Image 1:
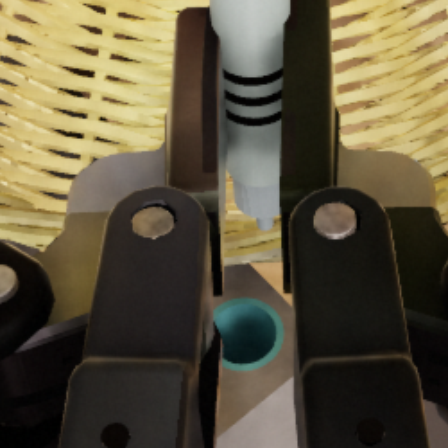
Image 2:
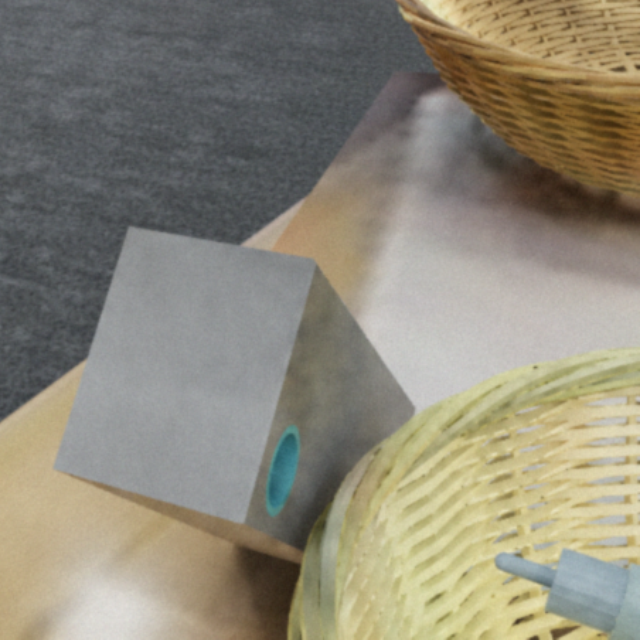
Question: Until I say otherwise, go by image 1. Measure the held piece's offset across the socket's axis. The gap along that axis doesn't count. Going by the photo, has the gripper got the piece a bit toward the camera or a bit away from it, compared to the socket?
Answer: A bit away from the camera, 1 mm.
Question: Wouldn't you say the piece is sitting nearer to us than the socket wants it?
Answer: No
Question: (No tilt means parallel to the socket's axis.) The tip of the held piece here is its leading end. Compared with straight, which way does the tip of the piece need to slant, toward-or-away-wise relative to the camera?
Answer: Away from the camera
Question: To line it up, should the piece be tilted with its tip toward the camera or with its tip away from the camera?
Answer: Tilt it 6° with its tip away from the camera.
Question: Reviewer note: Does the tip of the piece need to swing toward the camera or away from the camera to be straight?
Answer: The tip needs to swing 6° away from the camera.
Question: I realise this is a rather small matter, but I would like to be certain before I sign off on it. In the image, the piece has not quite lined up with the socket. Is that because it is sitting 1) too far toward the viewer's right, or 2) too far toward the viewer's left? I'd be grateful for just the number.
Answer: 1
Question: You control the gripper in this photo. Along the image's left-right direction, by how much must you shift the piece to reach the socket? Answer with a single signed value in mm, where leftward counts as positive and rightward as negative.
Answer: +5 mm
